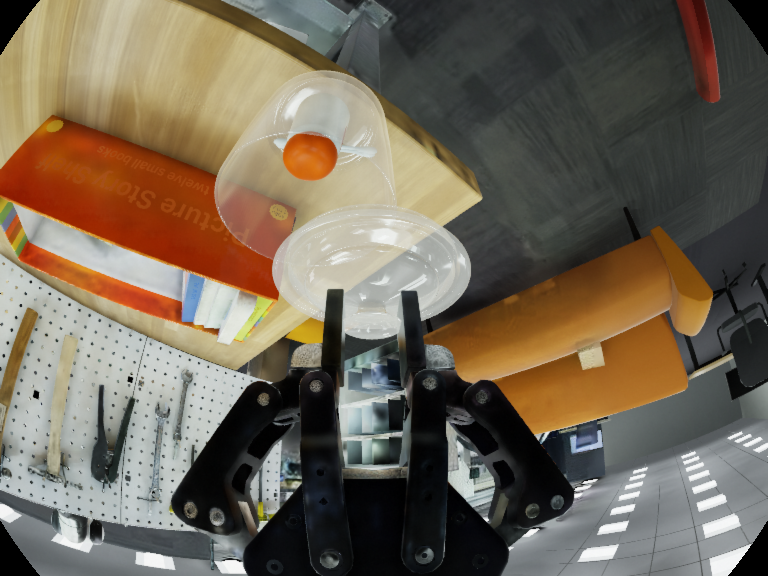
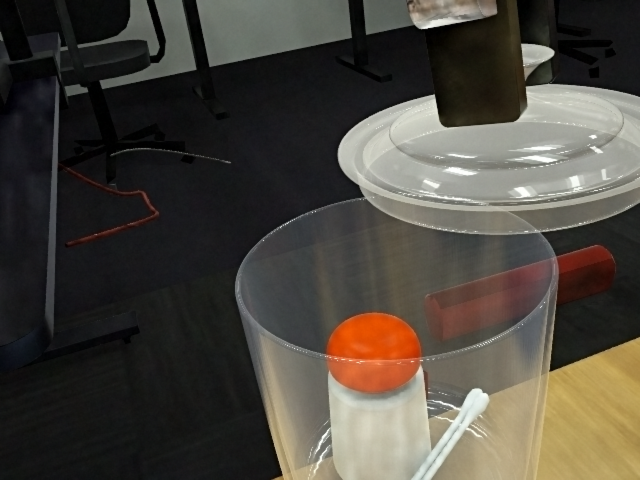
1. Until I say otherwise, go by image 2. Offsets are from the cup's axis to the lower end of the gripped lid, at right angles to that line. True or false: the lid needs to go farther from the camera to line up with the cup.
False
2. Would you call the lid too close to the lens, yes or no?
No
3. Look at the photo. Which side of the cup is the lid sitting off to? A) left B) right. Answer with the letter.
B
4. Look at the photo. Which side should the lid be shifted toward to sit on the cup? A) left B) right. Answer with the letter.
A
